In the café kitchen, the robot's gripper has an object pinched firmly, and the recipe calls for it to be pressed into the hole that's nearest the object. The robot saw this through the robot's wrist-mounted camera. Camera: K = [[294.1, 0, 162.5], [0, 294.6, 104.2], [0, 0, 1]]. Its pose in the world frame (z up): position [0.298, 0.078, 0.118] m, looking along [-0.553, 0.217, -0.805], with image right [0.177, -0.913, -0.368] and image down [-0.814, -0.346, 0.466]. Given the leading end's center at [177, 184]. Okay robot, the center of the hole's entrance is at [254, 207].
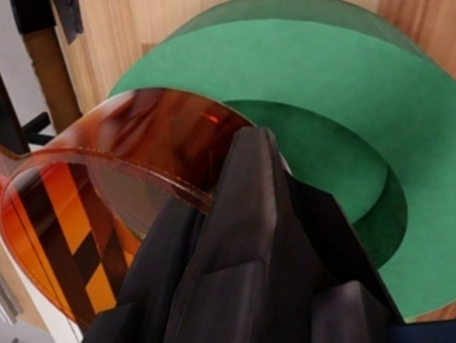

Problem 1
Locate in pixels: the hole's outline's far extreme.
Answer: [226, 272]

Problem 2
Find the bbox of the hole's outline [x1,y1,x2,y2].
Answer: [144, 99, 407, 288]

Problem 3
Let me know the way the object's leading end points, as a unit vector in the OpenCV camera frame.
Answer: [0.36, -0.47, 0.81]

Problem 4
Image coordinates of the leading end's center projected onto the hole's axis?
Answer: [253, 212]

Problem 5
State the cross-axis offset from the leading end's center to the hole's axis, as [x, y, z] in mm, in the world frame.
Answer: [2.2, -27.1, 0.0]

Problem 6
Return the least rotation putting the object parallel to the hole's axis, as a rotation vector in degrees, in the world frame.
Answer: [0, 0, 0]

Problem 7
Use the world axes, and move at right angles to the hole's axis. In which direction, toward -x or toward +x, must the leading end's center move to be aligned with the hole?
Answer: +x

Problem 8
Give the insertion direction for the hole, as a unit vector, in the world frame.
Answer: [0.00, 0.00, -1.00]

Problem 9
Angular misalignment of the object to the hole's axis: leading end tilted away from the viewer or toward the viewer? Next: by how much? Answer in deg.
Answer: 0°
